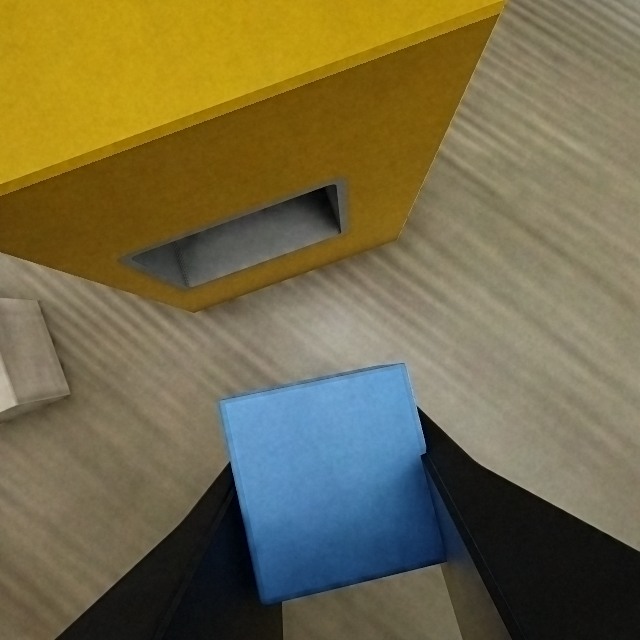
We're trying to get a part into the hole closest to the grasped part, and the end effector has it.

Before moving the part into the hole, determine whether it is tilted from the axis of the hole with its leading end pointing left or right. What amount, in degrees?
Right, 8 degrees
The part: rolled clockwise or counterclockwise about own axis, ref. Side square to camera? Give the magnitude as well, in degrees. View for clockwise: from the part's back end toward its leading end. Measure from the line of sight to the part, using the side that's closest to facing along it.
Clockwise, 2 degrees
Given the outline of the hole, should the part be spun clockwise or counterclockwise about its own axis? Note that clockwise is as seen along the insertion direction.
Counterclockwise
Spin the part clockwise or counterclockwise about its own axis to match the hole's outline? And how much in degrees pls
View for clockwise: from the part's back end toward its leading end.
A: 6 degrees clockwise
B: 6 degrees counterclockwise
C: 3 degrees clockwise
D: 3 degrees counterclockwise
B
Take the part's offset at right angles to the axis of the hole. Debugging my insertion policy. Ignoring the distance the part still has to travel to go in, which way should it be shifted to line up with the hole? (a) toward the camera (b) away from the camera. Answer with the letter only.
b
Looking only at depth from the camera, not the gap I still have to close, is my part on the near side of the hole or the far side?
It's on the near side.
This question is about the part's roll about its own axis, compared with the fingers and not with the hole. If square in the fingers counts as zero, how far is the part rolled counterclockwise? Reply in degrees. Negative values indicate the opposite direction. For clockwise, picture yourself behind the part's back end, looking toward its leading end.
-9
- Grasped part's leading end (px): [310, 379]
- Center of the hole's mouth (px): [252, 243]
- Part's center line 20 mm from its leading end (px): [333, 492]
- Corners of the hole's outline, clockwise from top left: [126, 258], [340, 181], [340, 233], [190, 288]
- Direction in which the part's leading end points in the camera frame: [-0.20, -0.98, 0.10]
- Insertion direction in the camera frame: [-0.33, -0.94, 0.09]
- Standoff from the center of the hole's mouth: 28 mm
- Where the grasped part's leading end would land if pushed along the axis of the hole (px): [260, 235]
